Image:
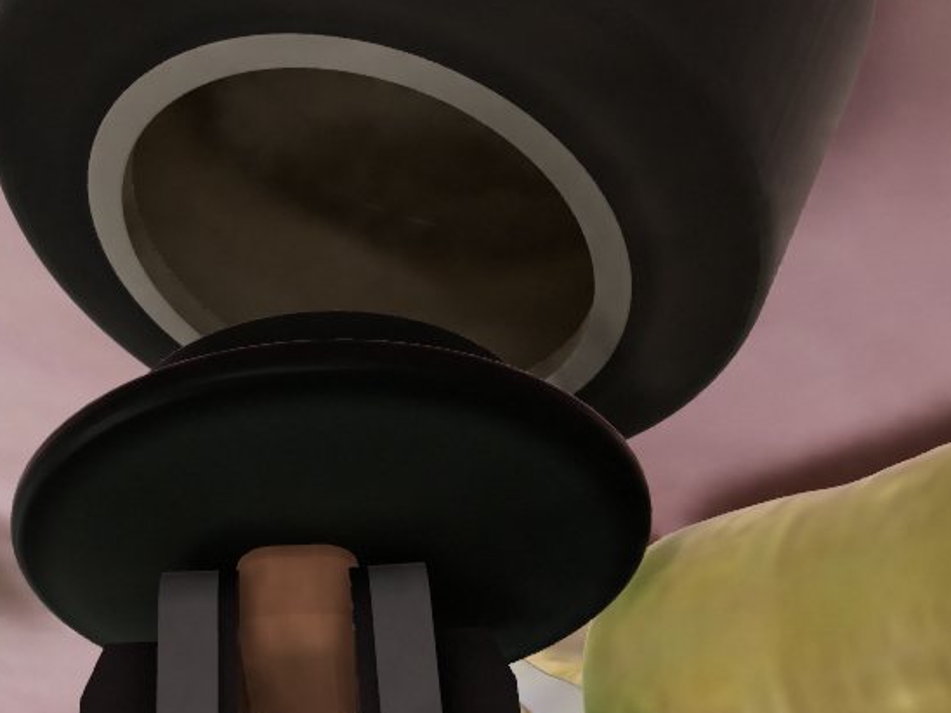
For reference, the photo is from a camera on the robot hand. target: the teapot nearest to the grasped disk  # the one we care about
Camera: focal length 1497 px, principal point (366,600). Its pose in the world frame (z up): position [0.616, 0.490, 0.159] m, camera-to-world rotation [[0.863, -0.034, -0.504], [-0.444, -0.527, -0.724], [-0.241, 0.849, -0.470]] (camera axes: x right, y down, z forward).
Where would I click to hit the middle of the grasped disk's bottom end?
(330,446)
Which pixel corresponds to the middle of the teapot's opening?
(353,264)
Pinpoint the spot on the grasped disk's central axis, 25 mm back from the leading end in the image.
(336,672)
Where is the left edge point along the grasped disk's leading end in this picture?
(117,425)
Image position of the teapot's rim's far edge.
(313,398)
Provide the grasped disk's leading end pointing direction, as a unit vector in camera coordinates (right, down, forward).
[-0.03, -0.87, 0.49]
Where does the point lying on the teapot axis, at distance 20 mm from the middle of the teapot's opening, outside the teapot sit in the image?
(304,415)
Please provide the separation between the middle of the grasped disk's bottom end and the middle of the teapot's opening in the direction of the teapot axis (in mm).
21.2 mm
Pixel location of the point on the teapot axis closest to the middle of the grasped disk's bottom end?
(300,425)
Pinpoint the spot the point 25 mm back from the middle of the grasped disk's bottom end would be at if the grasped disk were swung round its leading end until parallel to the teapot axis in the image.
(261,665)
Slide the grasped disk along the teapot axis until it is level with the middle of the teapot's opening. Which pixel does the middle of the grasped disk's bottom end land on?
(381,286)
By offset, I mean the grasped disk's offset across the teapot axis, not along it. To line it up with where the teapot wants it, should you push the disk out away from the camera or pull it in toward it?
Pull in
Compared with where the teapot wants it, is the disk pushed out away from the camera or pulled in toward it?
Pushed out
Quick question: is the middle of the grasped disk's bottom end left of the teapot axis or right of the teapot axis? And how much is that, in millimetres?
right, 3.4 mm
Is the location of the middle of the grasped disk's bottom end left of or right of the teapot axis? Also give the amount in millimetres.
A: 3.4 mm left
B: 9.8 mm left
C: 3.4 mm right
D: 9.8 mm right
C
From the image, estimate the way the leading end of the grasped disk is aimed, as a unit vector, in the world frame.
[-0.24, 0.12, -0.96]
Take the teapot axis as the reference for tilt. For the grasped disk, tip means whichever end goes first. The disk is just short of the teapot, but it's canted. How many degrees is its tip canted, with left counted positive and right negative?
+15°
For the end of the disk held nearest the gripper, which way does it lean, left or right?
right
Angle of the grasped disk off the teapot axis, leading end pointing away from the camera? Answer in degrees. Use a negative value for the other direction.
3
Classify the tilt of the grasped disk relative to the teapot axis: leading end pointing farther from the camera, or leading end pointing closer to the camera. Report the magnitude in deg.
farther, 3 deg
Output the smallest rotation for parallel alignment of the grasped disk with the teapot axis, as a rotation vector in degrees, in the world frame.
[-7, -14, 0]
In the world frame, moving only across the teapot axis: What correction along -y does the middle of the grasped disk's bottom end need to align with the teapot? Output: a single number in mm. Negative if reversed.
-3.6
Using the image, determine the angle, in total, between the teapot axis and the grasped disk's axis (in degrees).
16 deg
